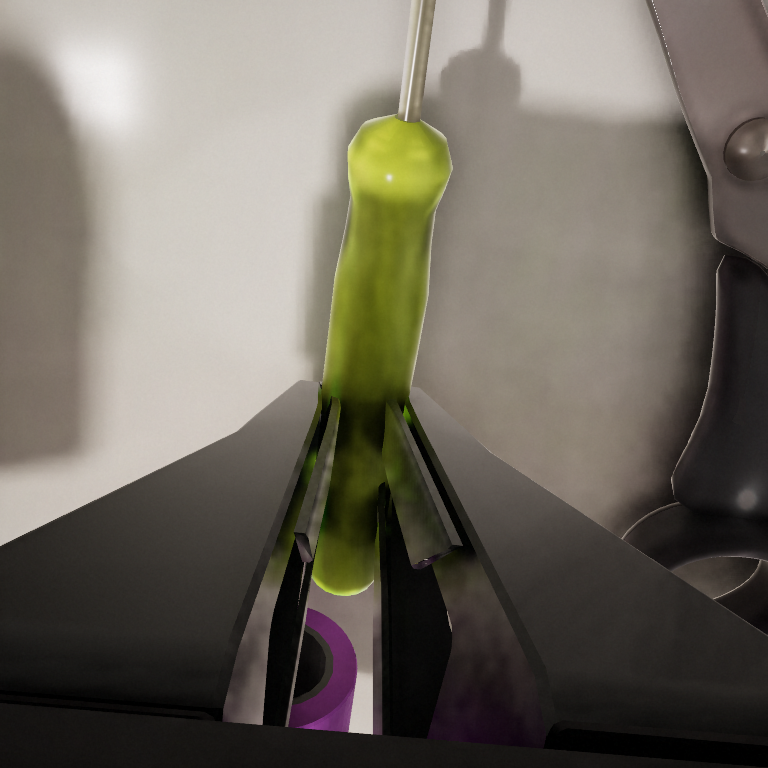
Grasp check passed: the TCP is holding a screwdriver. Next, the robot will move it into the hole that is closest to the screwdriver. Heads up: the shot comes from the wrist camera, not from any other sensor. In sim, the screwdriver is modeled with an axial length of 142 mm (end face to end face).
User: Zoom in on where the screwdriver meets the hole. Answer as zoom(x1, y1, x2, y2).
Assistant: zoom(180, 310, 600, 730)
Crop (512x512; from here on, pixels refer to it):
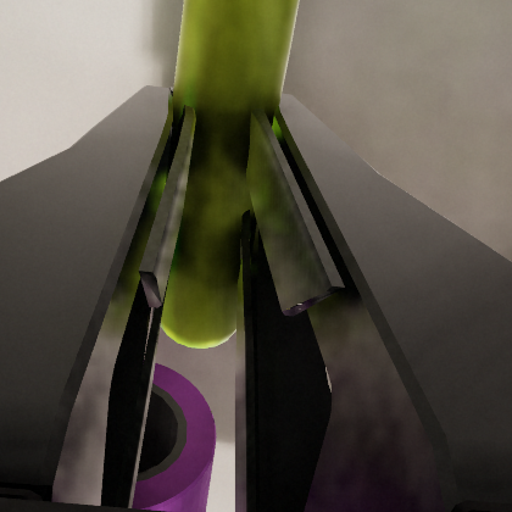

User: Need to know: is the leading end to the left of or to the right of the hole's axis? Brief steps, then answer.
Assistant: Leading end at (197, 330), hole at (120, 427)
Gap along the axis ≈ 18.1 mm
Pushed straight in, it lands at (186, 422)
Its miss has a component of 64.7 px right
Scale that way ≈ 6.9 px/mm
Offset = 64.7 / 6.9 = 9.4 mm
Answer: right

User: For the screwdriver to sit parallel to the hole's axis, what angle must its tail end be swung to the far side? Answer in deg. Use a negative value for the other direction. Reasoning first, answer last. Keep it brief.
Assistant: Leading end at (197, 330)
30 mm back along its center line: (220, 146)
If it were straight, that would be at (220, 145)
The difference has a component of 1.0 px to the near side
At about 4.4 px/mm, that's 1.0 / 4.4 = 0.2 mm
Its tail end leans asin(0.2 / 30) = 0° that way
Answer: 0

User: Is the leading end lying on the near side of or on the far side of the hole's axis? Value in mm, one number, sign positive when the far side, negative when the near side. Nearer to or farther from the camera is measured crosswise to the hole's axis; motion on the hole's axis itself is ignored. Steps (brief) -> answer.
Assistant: Leading end at (197, 330), hole at (120, 427)
Gap along the axis ≈ 18.1 mm
Pushed straight in, it lands at (186, 422)
Its miss has a component of 10.0 px to the far side
Scale that way ≈ 5.54 px/mm
Offset = 10.0 / 5.54 = 1.8 mm
Answer: 1.8

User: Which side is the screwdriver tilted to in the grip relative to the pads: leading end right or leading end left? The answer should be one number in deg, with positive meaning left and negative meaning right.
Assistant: -1

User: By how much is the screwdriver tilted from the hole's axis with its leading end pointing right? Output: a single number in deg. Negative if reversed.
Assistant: 0

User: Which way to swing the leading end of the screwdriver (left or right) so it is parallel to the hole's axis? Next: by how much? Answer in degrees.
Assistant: 0°

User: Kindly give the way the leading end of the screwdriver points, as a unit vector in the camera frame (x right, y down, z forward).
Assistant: [-0.12, 0.87, 0.48]
